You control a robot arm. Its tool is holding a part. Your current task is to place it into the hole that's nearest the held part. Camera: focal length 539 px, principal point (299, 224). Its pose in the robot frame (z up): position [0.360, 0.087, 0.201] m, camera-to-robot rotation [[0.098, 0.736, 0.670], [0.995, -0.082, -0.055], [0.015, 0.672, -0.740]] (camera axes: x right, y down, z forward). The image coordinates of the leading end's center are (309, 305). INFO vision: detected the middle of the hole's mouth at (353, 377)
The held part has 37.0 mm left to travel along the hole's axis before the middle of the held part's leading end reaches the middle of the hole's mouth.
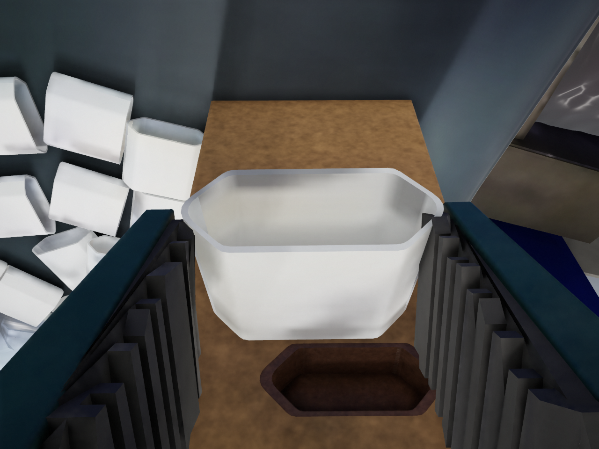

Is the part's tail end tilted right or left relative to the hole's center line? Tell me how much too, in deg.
right, 1 deg
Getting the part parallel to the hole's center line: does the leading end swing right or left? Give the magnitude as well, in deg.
right, 1 deg
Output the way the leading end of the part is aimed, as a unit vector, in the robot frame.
[0.96, -0.09, -0.25]
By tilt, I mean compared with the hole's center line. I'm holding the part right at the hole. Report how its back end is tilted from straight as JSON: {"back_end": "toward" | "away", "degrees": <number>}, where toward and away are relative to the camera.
{"back_end": "toward", "degrees": 14}
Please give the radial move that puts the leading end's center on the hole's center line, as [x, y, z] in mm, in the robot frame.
[1.1, 11.1, -7.9]
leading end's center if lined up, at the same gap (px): (365, 273)
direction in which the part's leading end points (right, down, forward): [0.00, 0.55, 0.84]
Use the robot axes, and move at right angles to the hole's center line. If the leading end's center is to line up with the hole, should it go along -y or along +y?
+y
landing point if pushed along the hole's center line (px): (307, 408)
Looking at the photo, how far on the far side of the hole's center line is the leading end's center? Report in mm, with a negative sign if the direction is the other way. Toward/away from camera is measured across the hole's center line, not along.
-9
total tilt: 14 deg
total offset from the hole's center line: 14 mm
